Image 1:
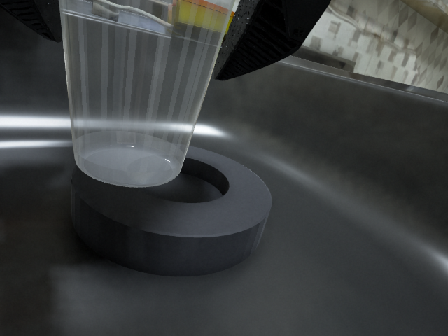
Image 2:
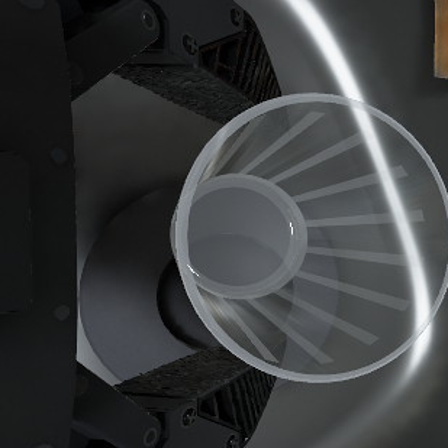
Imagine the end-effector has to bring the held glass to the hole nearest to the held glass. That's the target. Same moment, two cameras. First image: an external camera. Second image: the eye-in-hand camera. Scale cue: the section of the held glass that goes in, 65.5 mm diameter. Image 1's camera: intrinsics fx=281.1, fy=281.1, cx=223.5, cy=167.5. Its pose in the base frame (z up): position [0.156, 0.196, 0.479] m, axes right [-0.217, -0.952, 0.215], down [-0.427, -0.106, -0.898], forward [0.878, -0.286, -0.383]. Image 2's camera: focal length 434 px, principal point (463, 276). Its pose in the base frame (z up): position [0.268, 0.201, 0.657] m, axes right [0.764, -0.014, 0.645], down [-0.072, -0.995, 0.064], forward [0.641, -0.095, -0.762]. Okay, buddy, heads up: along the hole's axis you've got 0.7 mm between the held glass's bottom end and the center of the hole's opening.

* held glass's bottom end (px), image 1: (130, 165)
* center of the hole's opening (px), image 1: (179, 175)
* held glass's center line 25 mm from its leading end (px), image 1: (135, 128)
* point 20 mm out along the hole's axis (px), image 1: (184, 147)
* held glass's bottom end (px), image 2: (239, 237)
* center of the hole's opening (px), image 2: (231, 294)
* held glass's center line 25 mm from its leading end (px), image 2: (252, 237)
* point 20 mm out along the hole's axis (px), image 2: (240, 298)
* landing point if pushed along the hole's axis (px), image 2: (239, 237)
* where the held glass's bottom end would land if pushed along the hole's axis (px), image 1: (130, 166)
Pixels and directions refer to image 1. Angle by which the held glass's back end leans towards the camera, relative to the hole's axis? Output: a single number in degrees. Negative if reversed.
-0.4
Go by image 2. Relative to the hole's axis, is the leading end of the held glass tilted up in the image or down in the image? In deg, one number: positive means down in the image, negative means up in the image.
-1.0
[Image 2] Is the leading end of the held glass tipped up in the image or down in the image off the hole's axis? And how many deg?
1.0° up
